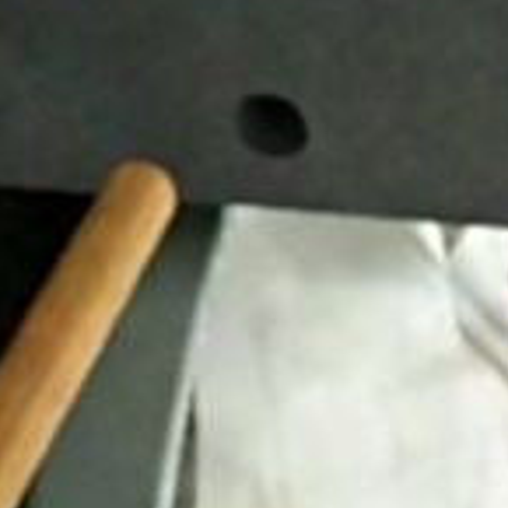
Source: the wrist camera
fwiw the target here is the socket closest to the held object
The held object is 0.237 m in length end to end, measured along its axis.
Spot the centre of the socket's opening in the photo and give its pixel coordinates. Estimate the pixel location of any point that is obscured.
(270, 125)
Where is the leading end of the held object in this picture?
(146, 182)
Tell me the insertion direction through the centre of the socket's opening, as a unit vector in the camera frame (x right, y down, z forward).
[0.40, -0.51, 0.77]
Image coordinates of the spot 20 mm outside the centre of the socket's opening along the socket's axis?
(186, 283)
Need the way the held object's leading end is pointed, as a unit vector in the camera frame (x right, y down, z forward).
[0.39, -0.51, 0.76]
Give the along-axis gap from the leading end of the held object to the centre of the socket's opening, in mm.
9.1 mm
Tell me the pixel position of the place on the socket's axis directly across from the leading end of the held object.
(234, 194)
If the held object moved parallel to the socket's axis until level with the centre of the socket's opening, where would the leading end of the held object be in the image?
(186, 115)
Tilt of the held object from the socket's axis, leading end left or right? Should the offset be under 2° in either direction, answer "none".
none
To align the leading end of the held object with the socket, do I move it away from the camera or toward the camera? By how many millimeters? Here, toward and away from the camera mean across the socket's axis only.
toward, 3.6 mm
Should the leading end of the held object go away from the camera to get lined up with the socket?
no
